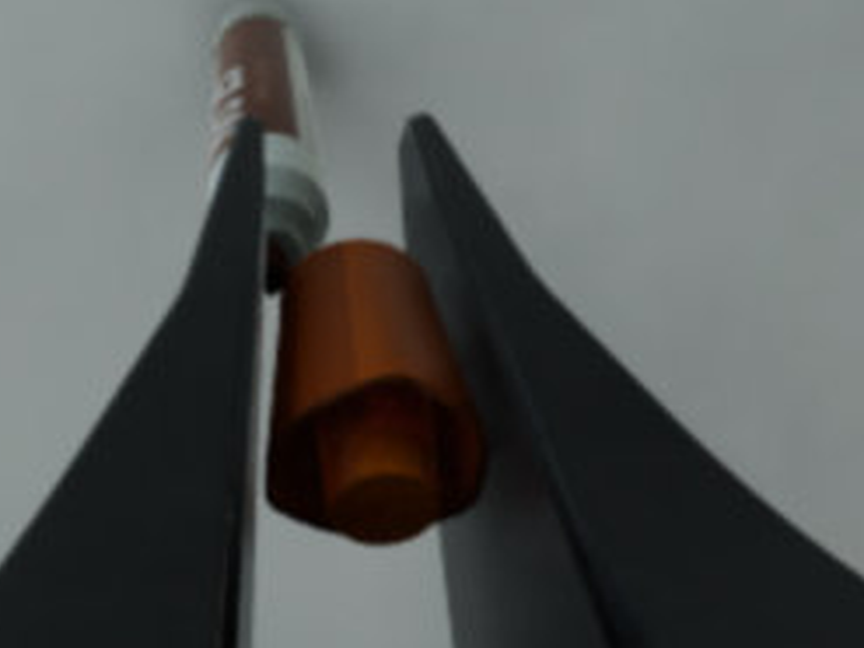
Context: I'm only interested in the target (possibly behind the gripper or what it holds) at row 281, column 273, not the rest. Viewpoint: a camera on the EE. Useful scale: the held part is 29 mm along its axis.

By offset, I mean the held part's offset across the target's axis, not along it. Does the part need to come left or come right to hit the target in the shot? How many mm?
Left, 8.7 mm
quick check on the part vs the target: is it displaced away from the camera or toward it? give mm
toward the camera, 9.5 mm
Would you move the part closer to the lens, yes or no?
No
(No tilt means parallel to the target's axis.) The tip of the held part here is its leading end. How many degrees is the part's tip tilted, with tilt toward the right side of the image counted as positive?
2°
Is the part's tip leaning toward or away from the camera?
It's leaning toward the camera.
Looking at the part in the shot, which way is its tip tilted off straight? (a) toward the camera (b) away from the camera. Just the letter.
a
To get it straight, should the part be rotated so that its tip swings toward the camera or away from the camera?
Away from the camera
